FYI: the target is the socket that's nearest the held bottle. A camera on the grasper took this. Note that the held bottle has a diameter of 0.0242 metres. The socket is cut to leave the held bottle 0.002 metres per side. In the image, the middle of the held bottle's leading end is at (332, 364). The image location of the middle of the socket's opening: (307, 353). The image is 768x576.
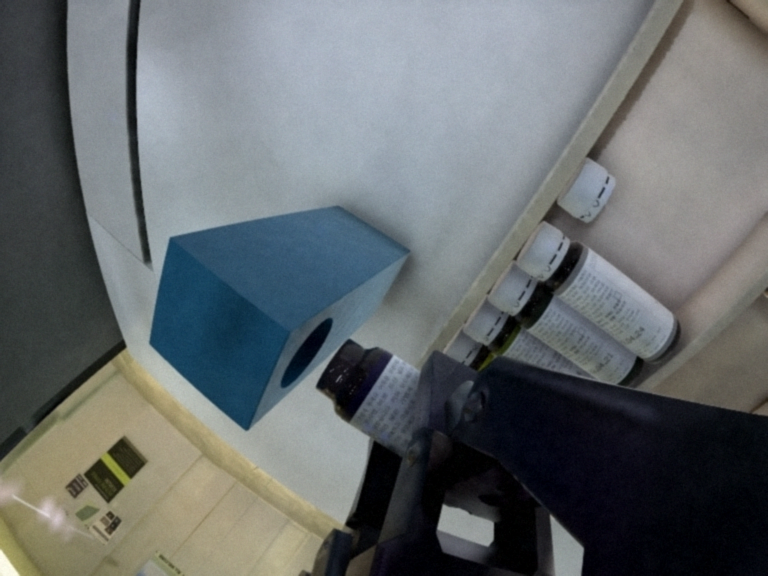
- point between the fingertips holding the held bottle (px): (426, 413)
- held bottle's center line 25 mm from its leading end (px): (404, 410)
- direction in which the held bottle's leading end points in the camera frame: [-0.84, -0.53, 0.11]
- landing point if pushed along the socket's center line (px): (305, 344)
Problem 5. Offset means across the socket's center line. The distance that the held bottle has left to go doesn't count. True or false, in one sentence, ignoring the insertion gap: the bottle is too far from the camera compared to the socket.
False, it is not too far from the camera.
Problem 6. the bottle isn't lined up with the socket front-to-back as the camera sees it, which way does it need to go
back, away from the camera
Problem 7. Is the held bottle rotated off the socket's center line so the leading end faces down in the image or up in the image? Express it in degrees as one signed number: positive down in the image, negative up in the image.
1
